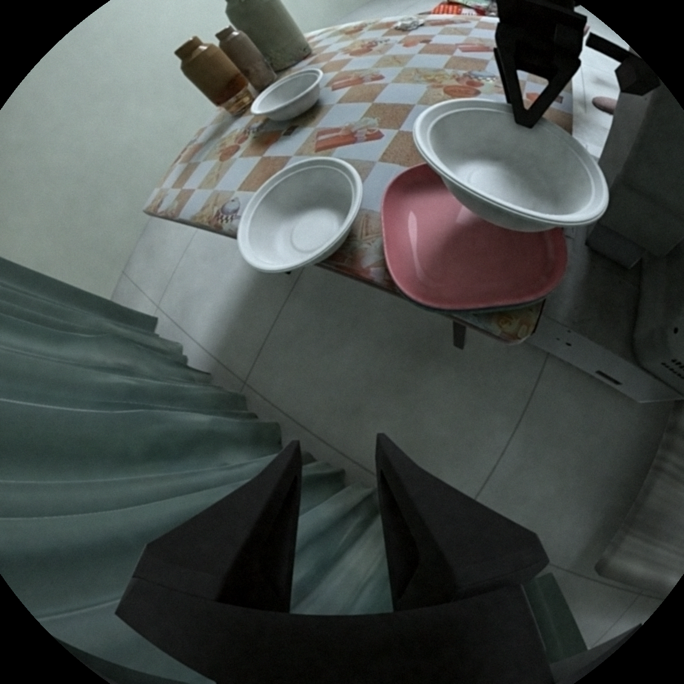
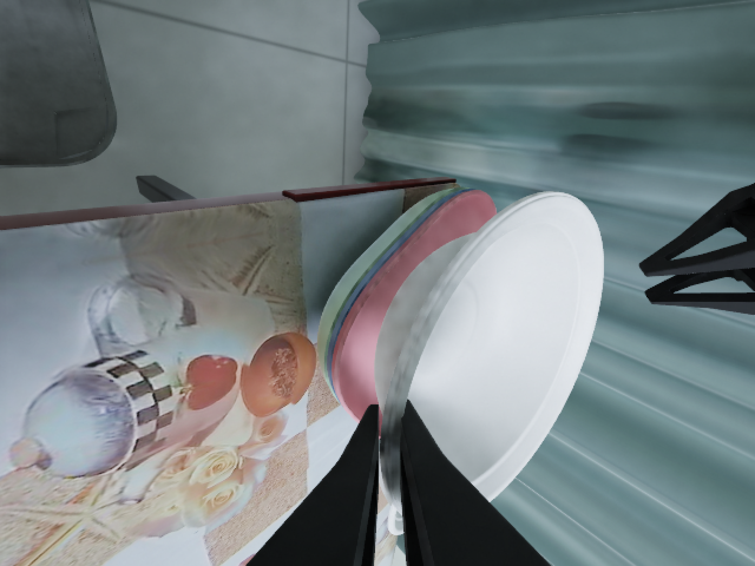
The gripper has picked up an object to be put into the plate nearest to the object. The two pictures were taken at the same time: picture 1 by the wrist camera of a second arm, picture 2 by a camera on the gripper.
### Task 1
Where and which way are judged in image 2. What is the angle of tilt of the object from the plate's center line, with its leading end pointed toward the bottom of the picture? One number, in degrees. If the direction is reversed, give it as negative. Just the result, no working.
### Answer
1

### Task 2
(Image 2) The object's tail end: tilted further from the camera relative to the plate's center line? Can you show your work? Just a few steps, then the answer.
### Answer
If it were straight, the object would be seen about 67° from end-on
It's seen about 55° from end-on
Its tail end leans 67 - 55 = 12° nearer to the camera, so its leading end points further from the camera
Final answer: No

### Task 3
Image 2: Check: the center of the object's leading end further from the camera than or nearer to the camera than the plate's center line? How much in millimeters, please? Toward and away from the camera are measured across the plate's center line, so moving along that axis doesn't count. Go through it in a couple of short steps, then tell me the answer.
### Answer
Image 2: leading end at (440, 328), plate at (438, 326)
Image 1: leading end at (503, 188), plate at (471, 218)
Let g be the gap along the axis, d the offset away from image 2's camera, and s the offset downward in image 2
s ≈ 1.0 mm
In image 2 it looks 1.3 mm out along the axis: 0.91 g + 0.41 d = 1.3
In image 1 it looks 24.9 mm across the axis (right is positive): -0.8 d - 0.6 s = 24.9
Solving: g = 15.8 mm, d = -31.9 mm
Final answer: 31.9 mm nearer

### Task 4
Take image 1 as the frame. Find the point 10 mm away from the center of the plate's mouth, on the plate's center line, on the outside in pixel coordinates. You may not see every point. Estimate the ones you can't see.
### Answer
(471, 210)

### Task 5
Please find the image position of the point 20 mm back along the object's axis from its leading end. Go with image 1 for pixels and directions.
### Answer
(509, 169)

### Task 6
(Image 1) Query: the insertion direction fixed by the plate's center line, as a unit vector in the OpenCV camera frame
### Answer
[0.38, 0.21, 0.90]

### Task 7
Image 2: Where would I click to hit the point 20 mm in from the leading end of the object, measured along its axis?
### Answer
(473, 345)

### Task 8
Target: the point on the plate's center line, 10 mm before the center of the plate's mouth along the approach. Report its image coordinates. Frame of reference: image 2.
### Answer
(452, 333)

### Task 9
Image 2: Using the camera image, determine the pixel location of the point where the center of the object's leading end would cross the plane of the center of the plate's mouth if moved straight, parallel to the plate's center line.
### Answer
(416, 315)

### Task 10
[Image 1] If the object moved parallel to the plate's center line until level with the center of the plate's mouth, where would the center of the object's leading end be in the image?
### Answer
(502, 201)

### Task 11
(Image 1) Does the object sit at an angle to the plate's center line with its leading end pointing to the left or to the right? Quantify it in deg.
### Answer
10 degrees left

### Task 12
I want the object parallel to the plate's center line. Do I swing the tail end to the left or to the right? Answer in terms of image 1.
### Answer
Left

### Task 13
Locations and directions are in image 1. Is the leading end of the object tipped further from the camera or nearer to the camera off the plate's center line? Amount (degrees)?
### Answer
7 degrees nearer
